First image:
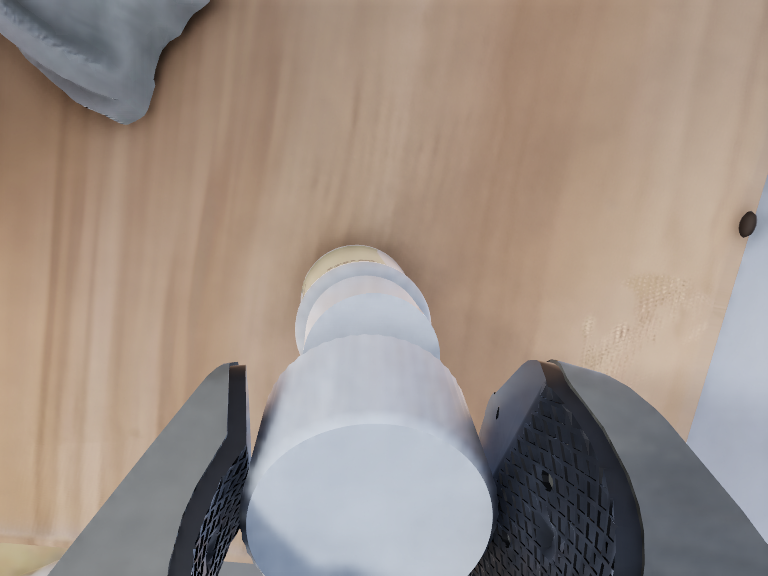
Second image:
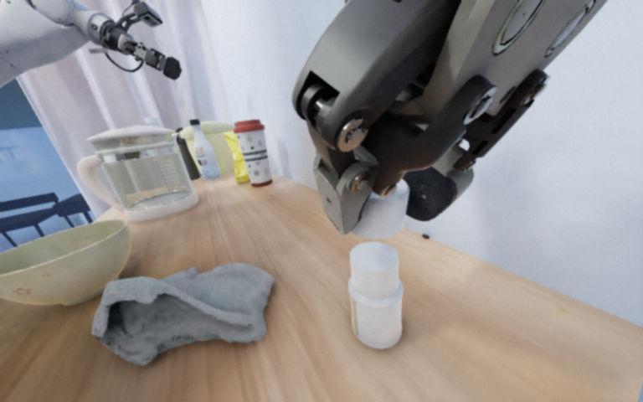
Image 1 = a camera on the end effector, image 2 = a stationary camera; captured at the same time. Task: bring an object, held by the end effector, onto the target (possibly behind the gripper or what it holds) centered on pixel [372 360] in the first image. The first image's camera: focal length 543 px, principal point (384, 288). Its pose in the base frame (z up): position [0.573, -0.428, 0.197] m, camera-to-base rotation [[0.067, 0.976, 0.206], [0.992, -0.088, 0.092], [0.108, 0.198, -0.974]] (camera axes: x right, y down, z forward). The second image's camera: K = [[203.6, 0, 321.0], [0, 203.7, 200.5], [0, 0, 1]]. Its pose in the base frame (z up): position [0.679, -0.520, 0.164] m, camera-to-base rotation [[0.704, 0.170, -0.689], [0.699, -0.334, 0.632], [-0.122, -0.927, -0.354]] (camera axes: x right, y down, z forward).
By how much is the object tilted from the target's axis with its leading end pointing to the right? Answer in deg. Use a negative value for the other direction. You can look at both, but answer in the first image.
+4
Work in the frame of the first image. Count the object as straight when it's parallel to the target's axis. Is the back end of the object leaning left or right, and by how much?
Left, 4°
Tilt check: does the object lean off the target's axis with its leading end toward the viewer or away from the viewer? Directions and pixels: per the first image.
Toward
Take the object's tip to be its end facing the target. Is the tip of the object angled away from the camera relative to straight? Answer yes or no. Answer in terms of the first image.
no
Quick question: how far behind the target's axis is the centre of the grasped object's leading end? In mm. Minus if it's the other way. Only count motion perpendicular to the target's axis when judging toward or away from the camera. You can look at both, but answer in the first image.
+1.5
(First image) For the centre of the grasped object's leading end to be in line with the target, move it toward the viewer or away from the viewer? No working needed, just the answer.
Toward
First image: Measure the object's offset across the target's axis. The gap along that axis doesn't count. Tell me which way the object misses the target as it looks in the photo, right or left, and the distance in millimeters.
Left, 4.0 millimeters
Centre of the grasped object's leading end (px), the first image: (366, 426)
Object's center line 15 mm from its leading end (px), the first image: (368, 483)
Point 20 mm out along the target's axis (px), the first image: (381, 394)
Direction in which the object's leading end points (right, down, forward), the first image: [-0.06, -0.35, 0.94]
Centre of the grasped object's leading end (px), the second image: (371, 219)
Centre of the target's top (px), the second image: (373, 254)
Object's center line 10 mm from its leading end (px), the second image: (372, 205)
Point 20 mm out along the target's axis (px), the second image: (372, 228)
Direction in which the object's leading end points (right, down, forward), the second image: [0.06, 0.87, 0.49]
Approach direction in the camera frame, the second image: [0.12, 0.93, 0.35]
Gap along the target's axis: 29.0 mm
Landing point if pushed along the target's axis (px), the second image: (373, 258)
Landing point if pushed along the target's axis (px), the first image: (356, 370)
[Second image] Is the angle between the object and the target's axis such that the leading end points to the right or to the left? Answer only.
Left
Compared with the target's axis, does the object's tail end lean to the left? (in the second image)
No
